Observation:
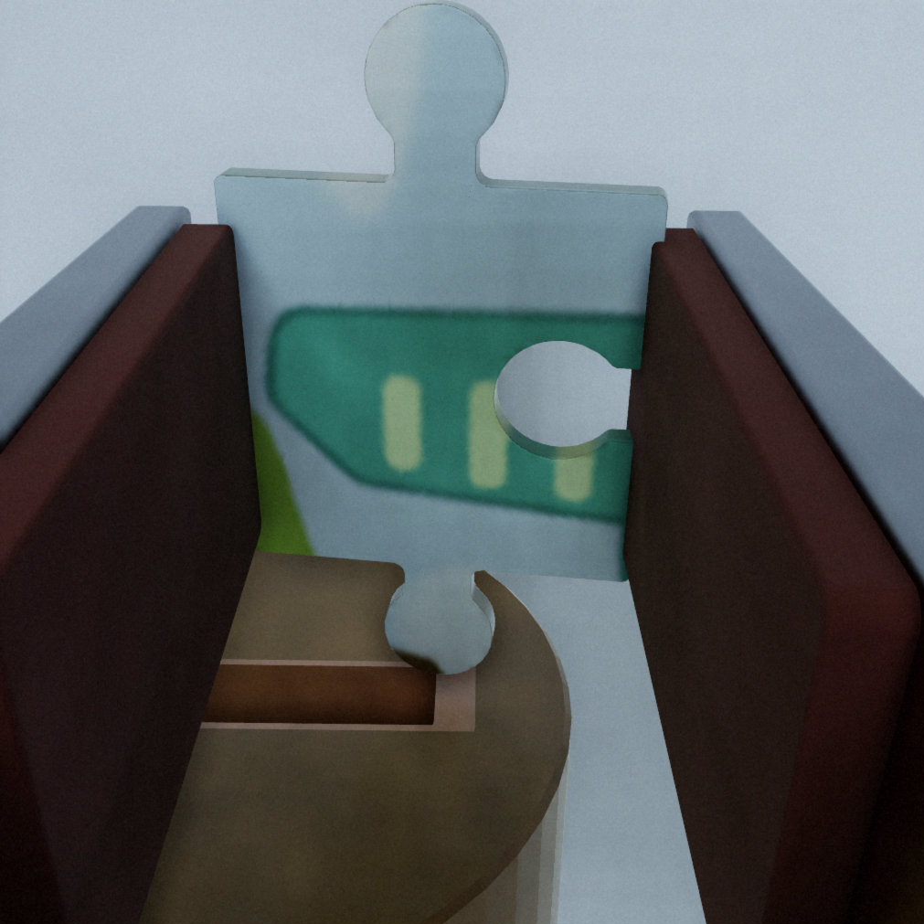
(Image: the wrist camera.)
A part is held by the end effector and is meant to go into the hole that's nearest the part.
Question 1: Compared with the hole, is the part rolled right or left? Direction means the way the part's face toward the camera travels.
left
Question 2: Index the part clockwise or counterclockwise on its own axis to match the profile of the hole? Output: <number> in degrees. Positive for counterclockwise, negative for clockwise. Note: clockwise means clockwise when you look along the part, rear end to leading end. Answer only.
7
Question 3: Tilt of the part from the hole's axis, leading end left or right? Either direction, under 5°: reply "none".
none
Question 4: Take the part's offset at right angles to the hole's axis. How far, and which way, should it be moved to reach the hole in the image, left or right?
17 mm left
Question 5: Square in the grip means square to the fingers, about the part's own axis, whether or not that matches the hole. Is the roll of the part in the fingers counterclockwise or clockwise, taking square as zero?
clockwise
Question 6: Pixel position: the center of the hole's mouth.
(227, 692)
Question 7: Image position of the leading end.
(439, 666)
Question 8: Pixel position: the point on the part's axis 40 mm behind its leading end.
(437, 159)
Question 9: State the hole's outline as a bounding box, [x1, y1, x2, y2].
[4, 661, 437, 725]
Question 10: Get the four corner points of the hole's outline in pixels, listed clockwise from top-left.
(36, 661), (437, 666), (433, 725), (4, 719)
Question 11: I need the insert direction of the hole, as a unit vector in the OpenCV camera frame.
[0.00, 0.87, 0.50]
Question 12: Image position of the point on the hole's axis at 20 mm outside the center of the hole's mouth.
(198, 477)
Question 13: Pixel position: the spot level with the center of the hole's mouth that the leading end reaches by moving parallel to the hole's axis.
(440, 690)
